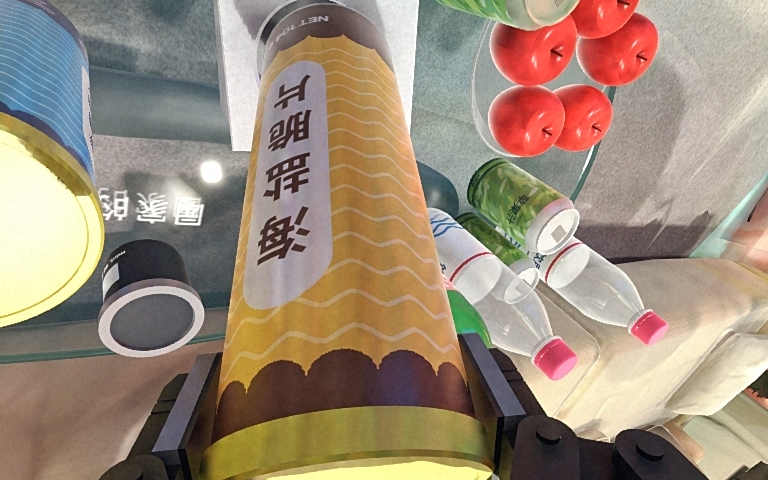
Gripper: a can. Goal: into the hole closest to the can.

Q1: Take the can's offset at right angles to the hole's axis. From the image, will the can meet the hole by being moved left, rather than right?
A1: Yes

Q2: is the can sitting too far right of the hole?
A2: yes

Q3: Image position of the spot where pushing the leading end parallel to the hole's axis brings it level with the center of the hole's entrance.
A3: [329, 67]

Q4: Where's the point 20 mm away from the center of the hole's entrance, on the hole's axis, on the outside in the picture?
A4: [315, 69]

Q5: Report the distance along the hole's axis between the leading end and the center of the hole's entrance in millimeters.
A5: Can't tell exactly when looking along the axis: probably 0 to 25 mm. A side view would settle it.

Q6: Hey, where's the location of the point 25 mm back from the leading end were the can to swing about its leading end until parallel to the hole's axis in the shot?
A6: [328, 72]

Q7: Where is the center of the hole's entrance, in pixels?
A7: [316, 67]

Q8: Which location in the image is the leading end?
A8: [329, 69]

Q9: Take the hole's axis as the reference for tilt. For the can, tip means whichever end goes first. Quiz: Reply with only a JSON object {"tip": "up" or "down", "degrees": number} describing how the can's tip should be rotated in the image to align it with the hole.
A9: {"tip": "down", "degrees": 26}

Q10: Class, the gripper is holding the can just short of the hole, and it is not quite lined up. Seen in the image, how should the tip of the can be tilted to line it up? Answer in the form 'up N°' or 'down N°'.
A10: down 26°

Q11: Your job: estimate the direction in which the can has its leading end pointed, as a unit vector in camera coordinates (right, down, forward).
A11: [-0.11, -0.77, 0.63]

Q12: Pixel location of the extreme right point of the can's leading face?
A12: [392, 68]

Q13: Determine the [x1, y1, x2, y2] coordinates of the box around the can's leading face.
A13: [263, 1, 391, 123]
